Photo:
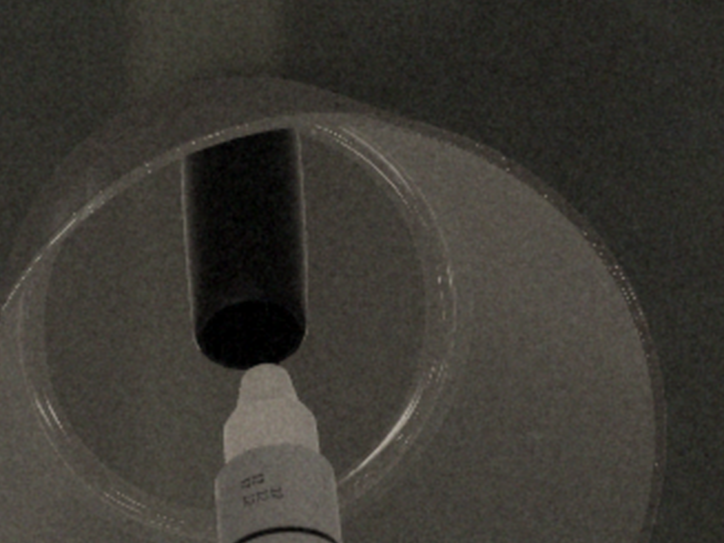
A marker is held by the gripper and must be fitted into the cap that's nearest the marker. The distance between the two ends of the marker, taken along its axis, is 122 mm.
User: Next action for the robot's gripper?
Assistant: It's lined up and straight, so slide it straight in.
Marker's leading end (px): x=262, y=344
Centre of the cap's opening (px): x=250, y=333
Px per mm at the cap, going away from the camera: 4.8
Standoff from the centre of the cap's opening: 2.6 mm
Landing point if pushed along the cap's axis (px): x=261, y=330
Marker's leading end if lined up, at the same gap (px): x=251, y=348
